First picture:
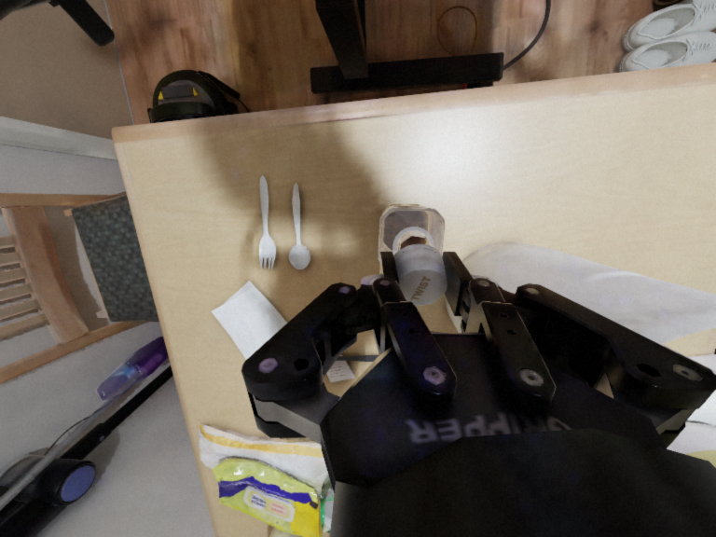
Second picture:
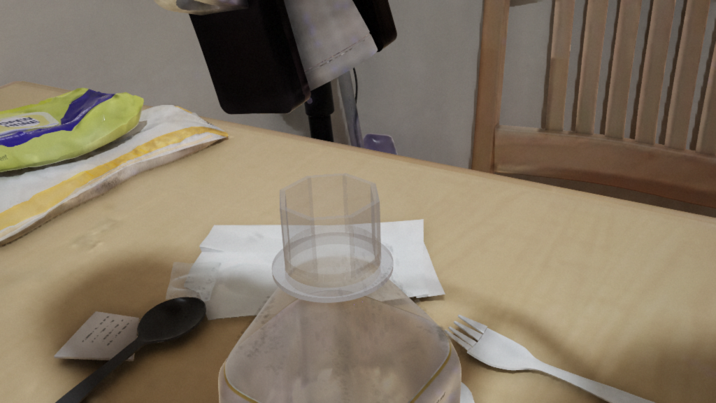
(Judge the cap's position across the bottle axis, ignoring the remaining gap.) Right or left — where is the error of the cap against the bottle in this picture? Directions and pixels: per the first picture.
Left

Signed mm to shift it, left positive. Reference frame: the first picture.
-2 mm

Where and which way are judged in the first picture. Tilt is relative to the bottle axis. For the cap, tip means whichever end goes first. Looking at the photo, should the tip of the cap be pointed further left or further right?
It should be pointed further right.

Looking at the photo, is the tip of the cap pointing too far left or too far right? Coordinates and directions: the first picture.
It's pointing too far left.

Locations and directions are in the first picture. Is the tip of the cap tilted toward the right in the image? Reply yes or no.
no

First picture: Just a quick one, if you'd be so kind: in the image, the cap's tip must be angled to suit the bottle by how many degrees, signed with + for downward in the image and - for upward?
+26°

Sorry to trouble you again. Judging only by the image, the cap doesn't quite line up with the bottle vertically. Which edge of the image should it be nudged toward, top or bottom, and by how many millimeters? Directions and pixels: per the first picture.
Top, 2 mm

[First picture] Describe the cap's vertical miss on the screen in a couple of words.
Too far down
